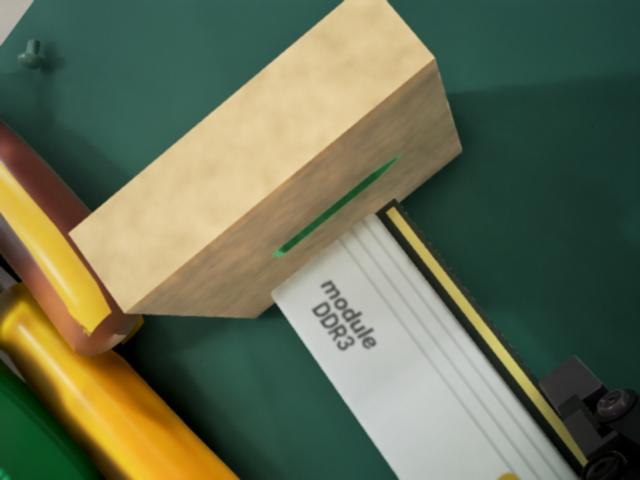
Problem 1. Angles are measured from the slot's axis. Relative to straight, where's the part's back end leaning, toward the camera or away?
It's leaning toward the camera.
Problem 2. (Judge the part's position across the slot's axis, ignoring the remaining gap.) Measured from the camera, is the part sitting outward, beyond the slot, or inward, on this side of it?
Inward
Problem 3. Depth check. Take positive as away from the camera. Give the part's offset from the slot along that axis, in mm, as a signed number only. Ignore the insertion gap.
-12.0
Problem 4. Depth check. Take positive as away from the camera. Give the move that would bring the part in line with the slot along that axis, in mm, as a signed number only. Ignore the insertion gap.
+12.0
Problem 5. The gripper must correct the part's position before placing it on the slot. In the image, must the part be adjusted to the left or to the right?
To the right
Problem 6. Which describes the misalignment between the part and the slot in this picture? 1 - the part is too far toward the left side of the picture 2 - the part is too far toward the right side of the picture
1
